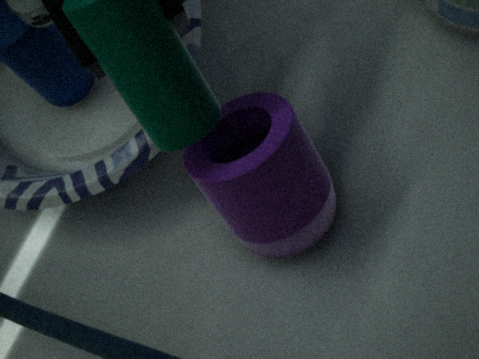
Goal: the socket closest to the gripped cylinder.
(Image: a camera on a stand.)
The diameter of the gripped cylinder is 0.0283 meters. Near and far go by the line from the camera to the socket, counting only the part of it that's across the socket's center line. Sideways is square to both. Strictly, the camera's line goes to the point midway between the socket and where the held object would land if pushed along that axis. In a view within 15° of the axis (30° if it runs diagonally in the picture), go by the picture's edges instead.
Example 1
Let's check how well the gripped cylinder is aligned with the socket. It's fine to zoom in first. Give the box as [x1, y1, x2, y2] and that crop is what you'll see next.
[80, 20, 350, 290]
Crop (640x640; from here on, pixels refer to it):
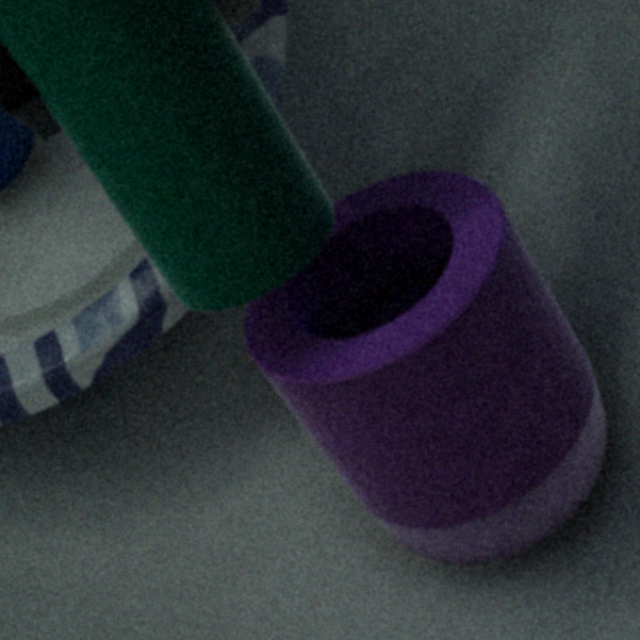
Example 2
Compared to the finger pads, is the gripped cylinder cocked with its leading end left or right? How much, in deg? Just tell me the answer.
0°
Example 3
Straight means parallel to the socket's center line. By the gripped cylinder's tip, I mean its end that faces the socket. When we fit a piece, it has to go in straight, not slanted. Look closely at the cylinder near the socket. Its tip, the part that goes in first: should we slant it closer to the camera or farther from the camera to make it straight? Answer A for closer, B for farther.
B
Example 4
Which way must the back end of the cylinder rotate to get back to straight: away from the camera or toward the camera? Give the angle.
Toward the camera, 6°
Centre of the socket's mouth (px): (369, 270)
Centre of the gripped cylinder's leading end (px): (257, 254)
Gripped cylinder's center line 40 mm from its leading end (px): (121, 41)
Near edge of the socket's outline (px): (402, 314)
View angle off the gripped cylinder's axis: 64°
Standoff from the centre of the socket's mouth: 13.2 mm
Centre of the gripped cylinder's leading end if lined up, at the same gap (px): (331, 211)
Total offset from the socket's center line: 13.4 mm
